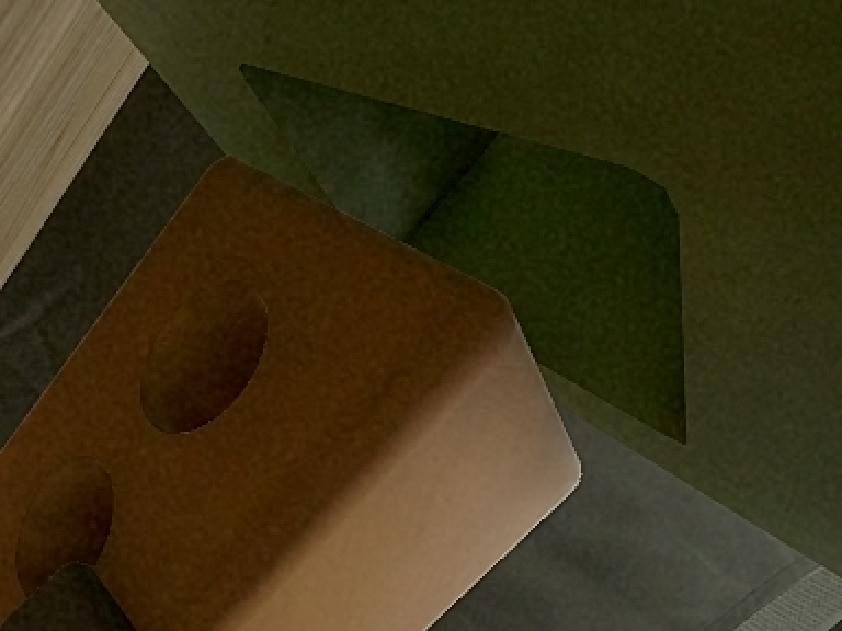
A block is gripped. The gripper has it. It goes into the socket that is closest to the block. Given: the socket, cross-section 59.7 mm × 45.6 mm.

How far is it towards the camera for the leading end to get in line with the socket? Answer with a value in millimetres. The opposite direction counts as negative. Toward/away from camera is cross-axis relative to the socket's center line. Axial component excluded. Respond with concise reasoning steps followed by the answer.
Leading end at (404,302), socket at (454,250)
Gap along the axis ≈ 7.7 mm
Pushed straight in, it lands at (444,254)
Its miss has a component of 9.7 px farther from the camera
Scale that way ≈ 2.53 px/mm
Offset = 9.7 / 2.53 = 3.8 mm
Final answer: 3.8
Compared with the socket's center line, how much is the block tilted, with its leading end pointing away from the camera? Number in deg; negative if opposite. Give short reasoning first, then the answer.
If it were straight, the block would be seen about 79° from end-on
It's seen about 79° from end-on
Its back end leans 79 - 79 = 0°
Final answer: 0
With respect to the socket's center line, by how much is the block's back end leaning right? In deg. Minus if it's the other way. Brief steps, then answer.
Leading end at (404,302)
50 mm back along its center line: (175,563)
If it were straight, that would be at (178,565)
The difference has a component of 4.1 px left
At about 6.47 px/mm, that's 4.1 / 6.47 = 0.6 mm
Its back end leans asin(0.6 / 50) = 1° that way, so its leading end points right
Final answer: -1
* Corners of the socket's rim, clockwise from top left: (230,59), (677,180), (687,448), (382,273)
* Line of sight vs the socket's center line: 73°
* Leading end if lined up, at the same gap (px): (411,300)
